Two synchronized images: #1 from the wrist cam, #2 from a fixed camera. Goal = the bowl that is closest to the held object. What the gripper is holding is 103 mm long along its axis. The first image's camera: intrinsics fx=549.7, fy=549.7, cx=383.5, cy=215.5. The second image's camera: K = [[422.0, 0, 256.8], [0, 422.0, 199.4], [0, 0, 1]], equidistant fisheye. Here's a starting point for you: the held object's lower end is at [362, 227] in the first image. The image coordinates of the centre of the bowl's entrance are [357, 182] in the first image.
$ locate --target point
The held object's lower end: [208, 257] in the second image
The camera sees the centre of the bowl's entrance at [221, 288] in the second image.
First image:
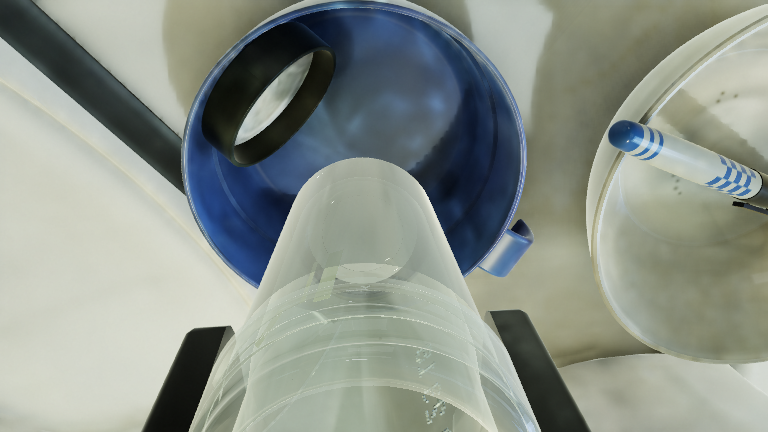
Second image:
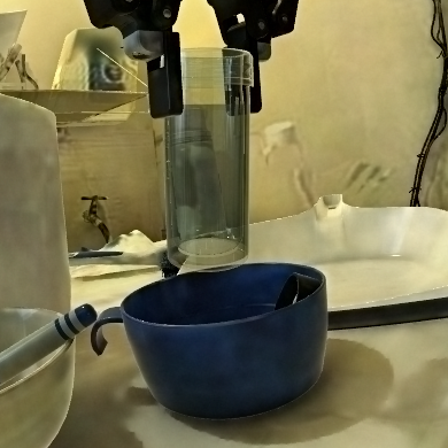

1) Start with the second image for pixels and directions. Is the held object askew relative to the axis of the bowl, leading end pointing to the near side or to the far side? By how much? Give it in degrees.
10° to the far side
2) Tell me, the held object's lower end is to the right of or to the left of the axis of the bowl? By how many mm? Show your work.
Leading end at [208, 257], bowl at [221, 288]
Gap along the axis ≈ 15.9 mm
Pushed straight in, it lands at [212, 286]
Its miss has a component of 8.9 px left
Scale that way ≈ 1.91 px/mm
Offset = 8.9 / 1.91 = 4.7 mm
So: 4.7 mm left
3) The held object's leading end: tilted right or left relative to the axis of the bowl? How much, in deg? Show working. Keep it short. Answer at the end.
Leading end at [208, 257]
50 mm back along its center line: [206, 161]
If it were straight, that would be at [195, 162]
The difference has a component of 11.5 px right
At about 1.99 px/mm, that's 11.5 / 1.99 = 5.8 mm
Its tail end leans asin(5.8 / 50) = 7° that way, so its leading end points left
So: 7° left
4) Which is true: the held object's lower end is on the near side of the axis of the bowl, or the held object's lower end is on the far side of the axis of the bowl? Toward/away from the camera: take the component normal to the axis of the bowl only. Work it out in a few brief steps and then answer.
The second image: leading end at [208, 257], bowl at [221, 288]
The first image: leading end at [362, 227], bowl at [357, 182]
Let g be the gap along the axis, d the offset away from the second image's camera, and s the offset to the right in the second image
s ≈ -4.6 mm
In the second image it looks 16.6 mm out along the axis: 0.97 g + 0.26 d = 16.6
In the first image it looks 13.0 mm out along the axis: 0.44 g + 0.76 d - 0.47 s = 13.0
Solving: g = 15.7 mm, d = 5.2 mm
So: far side
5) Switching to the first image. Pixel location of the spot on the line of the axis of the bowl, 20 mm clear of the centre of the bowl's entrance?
[357, 213]
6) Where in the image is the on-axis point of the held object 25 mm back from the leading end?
[362, 259]
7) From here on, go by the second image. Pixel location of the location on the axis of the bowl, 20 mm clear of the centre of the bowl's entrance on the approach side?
[216, 250]
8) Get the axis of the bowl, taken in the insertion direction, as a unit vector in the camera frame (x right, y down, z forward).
[0.13, 0.99, 0.07]
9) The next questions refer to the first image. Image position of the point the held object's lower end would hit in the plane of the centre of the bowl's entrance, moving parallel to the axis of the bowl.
[361, 201]
